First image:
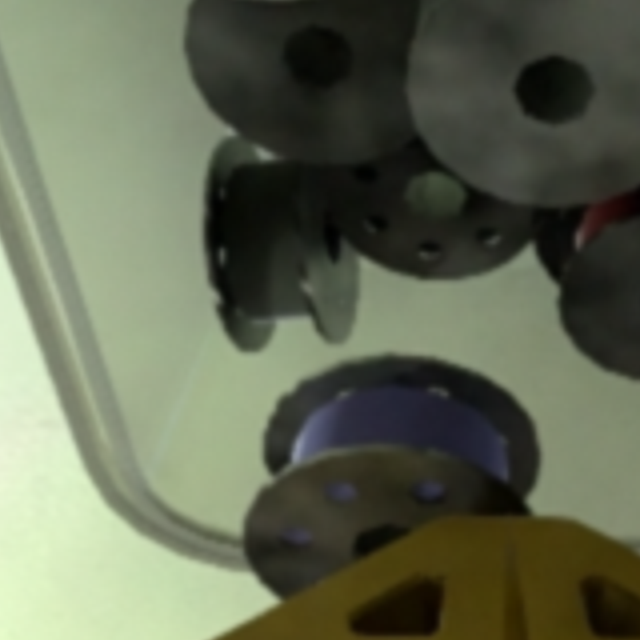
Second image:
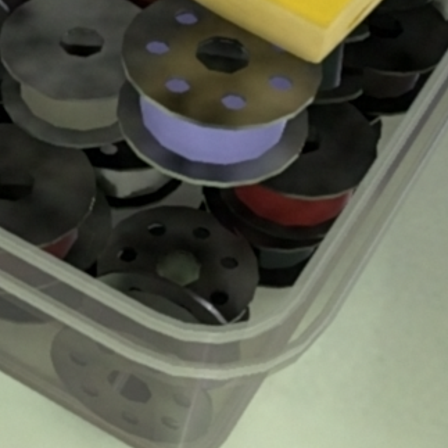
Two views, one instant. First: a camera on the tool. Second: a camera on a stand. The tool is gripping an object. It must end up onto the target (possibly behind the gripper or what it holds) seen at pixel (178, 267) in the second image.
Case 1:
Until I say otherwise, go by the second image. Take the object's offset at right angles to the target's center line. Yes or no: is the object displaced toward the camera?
Yes
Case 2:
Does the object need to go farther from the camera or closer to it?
Farther from the camera, by 1.0 mm.
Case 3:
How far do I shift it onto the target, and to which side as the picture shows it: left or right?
1.2 mm to the left
